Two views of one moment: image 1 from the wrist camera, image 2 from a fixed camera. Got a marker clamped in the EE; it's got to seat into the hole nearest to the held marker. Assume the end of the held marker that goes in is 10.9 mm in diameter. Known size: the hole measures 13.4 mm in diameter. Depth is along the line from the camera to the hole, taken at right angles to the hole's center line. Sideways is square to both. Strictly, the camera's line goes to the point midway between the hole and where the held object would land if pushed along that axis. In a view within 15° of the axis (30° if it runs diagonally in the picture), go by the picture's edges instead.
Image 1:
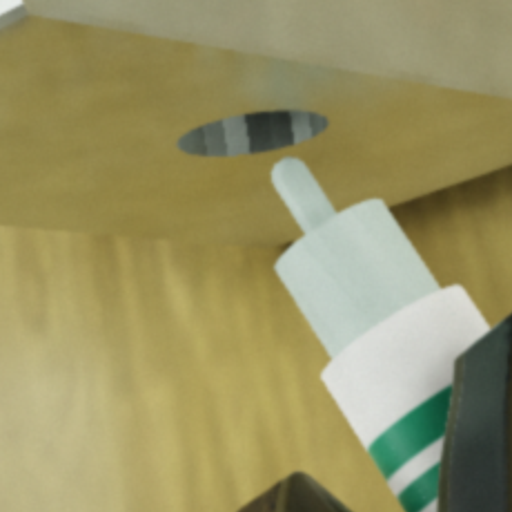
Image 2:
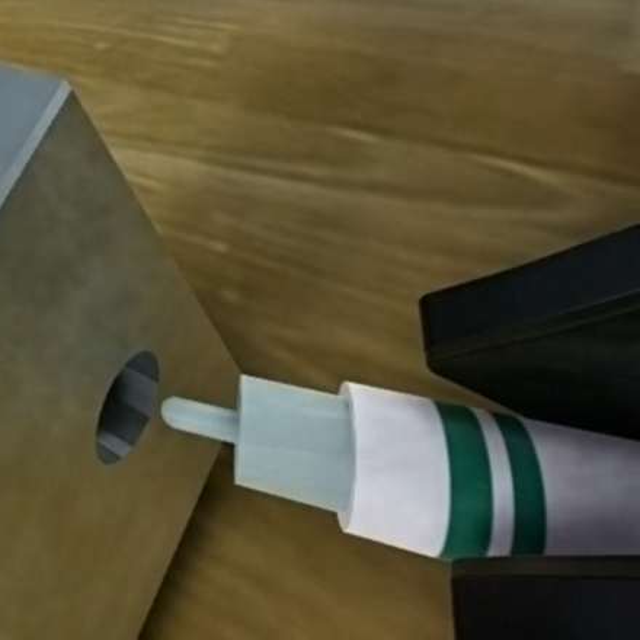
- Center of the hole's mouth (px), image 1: (252, 134)
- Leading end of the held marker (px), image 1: (279, 160)
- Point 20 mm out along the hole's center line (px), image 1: (288, 360)
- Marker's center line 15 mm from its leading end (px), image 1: (373, 305)
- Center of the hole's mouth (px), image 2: (129, 407)
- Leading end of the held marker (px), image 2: (160, 408)
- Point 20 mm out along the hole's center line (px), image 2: (320, 516)
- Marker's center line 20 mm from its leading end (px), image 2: (369, 460)
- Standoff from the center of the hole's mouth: 2.8 mm
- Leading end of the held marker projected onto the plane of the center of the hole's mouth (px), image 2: (138, 396)
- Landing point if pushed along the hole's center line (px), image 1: (274, 129)
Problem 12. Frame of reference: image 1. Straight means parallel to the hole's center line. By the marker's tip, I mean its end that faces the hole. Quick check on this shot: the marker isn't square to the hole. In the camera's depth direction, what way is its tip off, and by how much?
Away from the camera, 2°
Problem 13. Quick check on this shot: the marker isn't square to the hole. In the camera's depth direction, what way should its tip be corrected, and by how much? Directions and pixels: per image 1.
Toward the camera, 2°
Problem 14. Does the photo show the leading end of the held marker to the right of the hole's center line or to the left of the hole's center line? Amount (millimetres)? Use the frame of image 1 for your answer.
2.0 mm right
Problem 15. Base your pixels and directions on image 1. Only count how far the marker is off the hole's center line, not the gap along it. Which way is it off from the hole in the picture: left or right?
Right
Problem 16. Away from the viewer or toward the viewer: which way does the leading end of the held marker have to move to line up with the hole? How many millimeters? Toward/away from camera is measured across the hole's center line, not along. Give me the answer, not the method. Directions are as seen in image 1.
0.4 mm away
